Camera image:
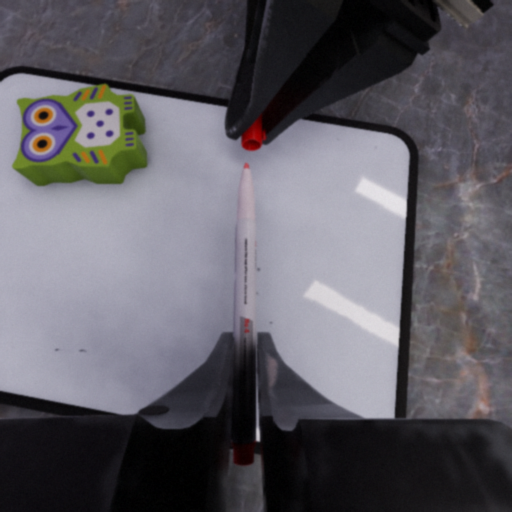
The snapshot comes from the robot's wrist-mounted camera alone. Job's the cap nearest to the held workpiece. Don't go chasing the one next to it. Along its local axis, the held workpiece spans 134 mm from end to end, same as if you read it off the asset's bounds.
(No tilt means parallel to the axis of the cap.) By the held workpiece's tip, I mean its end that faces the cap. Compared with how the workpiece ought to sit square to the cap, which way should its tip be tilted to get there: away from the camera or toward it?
Toward it
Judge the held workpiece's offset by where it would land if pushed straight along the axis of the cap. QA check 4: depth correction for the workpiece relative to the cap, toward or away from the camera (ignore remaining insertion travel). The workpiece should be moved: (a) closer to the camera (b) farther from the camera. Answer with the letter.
a
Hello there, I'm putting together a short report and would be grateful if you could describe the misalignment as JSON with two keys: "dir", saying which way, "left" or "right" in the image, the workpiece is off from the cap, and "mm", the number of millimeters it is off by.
{"dir": "left", "mm": 2.6}
